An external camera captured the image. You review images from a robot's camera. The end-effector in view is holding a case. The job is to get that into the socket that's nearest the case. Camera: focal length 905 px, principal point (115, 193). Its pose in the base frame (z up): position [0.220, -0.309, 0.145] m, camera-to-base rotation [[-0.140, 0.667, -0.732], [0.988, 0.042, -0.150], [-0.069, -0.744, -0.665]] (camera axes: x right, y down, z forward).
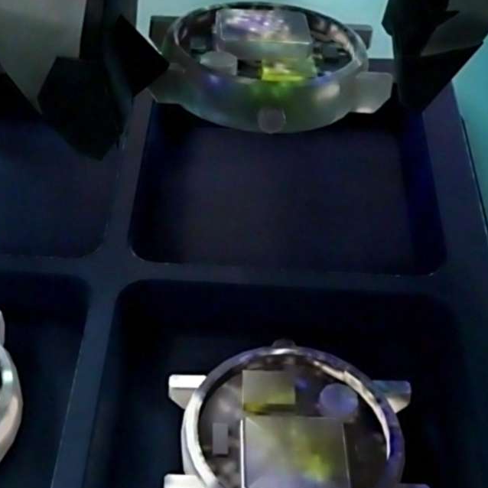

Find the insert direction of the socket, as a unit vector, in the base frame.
[0.00, 0.00, -1.00]

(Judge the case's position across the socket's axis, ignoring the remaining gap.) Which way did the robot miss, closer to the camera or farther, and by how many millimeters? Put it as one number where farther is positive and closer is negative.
-14.1 mm

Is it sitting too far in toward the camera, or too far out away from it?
Too far in toward the camera

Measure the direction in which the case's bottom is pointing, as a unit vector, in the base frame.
[0.13, -0.07, -0.99]

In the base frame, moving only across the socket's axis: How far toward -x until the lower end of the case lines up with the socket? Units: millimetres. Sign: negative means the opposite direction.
14.0

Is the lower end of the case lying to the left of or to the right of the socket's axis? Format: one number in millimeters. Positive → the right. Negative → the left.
-5.6

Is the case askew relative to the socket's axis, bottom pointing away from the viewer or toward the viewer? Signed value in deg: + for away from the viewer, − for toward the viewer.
-8

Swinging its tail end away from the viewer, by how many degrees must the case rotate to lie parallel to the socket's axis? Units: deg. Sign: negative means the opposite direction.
-8

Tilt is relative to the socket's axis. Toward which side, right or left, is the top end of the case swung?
right

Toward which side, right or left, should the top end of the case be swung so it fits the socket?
left

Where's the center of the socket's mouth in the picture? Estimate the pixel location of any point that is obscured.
(283, 163)

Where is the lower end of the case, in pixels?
(259, 87)

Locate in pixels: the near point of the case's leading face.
(256, 136)

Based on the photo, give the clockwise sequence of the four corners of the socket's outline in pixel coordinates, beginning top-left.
(158, 78), (414, 83), (448, 277), (124, 259)

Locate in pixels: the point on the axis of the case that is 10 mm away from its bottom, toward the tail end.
(265, 38)

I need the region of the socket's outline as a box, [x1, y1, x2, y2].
[124, 78, 448, 277]

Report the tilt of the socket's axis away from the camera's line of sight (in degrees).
50°

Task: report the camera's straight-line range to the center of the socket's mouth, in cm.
20.2 cm

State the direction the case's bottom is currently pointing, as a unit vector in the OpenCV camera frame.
[-0.02, 0.82, 0.57]

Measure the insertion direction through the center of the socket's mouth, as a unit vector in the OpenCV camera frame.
[0.07, 0.74, 0.66]

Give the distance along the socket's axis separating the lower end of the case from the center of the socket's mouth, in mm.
30.0 mm

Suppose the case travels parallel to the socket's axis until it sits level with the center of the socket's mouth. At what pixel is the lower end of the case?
(254, 205)
